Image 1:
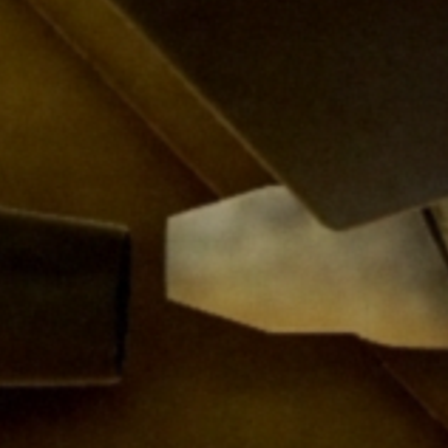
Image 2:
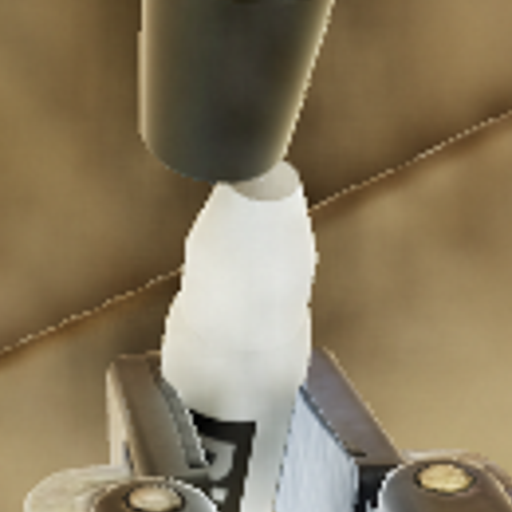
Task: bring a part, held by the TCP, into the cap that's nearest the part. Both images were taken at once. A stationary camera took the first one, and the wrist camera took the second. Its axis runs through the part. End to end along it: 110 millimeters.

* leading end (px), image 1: x=168, y=258
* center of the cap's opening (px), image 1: x=120, y=304
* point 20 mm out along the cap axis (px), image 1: x=327, y=317
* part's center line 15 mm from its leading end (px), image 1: x=321, y=259
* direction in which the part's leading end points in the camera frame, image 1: [-1.00, -0.01, 0.03]
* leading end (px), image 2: x=262, y=177
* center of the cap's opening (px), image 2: x=213, y=136
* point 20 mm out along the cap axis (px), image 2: x=190, y=275
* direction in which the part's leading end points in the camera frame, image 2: [-0.02, -0.80, -0.60]
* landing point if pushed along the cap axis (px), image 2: x=268, y=146
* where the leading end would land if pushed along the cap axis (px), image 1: x=125, y=255
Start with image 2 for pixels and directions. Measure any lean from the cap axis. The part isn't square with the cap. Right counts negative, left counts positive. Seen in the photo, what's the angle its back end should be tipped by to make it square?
3°
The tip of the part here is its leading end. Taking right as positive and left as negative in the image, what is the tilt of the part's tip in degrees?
-3°
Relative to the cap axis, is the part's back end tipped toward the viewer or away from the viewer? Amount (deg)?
1° toward
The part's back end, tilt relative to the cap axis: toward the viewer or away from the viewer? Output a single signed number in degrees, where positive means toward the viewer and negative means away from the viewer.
1
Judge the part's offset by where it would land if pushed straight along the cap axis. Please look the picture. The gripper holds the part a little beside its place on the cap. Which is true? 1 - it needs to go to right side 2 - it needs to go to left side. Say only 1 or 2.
2
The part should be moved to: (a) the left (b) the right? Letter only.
a
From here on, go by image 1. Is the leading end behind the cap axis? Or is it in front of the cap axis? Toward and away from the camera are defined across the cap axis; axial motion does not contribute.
behind
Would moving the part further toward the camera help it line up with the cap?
Yes
